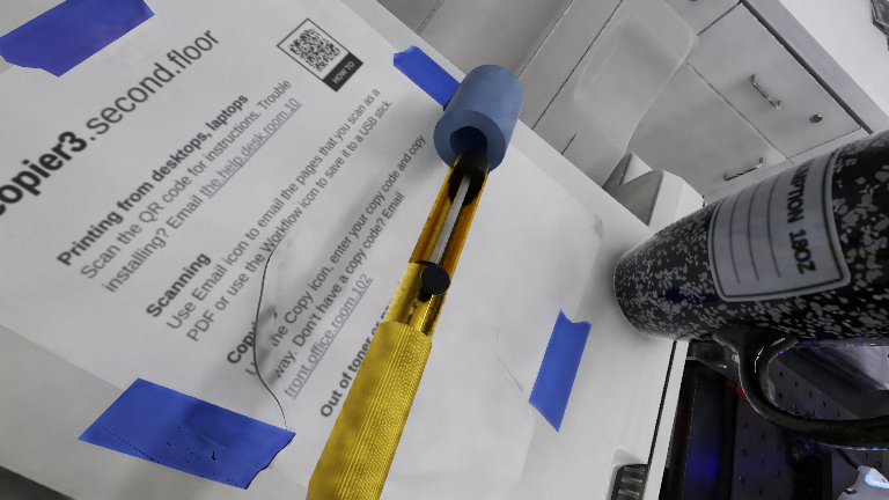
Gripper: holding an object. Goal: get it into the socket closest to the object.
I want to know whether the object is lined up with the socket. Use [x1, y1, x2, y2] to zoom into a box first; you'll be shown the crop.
[390, 120, 550, 280]
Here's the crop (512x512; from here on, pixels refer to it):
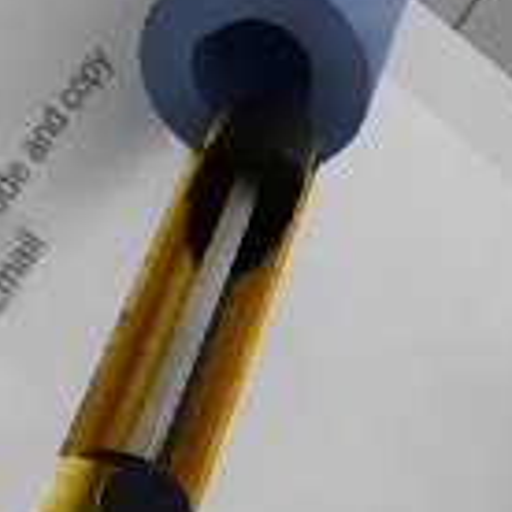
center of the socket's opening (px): (252, 76)
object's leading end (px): (267, 132)
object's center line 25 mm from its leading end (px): (221, 248)
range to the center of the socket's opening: 20.7 cm
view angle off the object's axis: 42°
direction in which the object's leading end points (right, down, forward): [0.29, -0.76, 0.58]
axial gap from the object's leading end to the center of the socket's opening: 4.9 mm
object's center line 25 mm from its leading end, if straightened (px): (223, 233)
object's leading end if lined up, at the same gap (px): (244, 94)
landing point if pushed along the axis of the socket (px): (275, 114)
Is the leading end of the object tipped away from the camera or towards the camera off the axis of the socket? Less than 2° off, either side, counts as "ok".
towards
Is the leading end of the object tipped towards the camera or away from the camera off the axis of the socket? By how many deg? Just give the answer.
6° towards
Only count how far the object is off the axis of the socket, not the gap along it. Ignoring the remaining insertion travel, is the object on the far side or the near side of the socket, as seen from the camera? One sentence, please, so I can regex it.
It is on the far side.
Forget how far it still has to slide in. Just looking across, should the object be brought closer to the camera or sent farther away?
closer
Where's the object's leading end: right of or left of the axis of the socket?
right
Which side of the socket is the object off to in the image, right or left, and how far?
Right, 5.4 mm
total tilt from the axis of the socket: 6°
